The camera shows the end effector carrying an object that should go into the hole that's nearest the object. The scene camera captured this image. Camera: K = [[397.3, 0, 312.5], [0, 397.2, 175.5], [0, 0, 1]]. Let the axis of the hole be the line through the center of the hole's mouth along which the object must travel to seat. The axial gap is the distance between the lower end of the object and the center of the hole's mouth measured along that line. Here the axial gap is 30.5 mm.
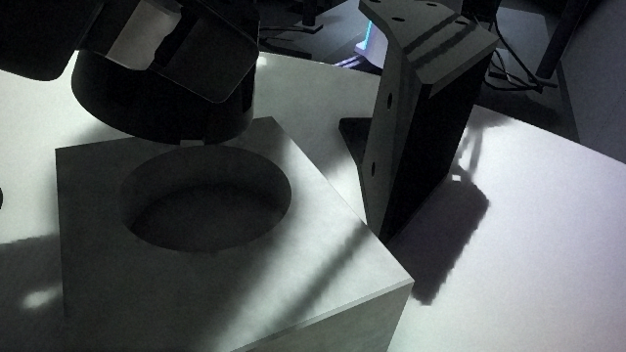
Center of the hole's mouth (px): (208, 189)
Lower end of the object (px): (170, 93)
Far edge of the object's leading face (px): (170, 55)
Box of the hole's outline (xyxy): [116, 145, 290, 252]
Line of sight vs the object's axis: 60.3°
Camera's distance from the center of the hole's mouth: 15.7 cm
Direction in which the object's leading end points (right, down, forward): [-0.35, 0.75, 0.57]
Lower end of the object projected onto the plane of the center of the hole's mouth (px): (178, 161)

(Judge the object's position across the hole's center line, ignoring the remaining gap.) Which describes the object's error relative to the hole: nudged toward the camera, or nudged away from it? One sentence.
It's nudged away from the camera.

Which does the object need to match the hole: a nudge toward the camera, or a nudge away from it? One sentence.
It needs a nudge toward the camera.

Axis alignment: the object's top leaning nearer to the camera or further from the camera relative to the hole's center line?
Nearer

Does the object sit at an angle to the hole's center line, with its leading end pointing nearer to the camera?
No

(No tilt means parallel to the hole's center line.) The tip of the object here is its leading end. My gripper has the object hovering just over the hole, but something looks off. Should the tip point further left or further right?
Further right.

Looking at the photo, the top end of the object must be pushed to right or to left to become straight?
left
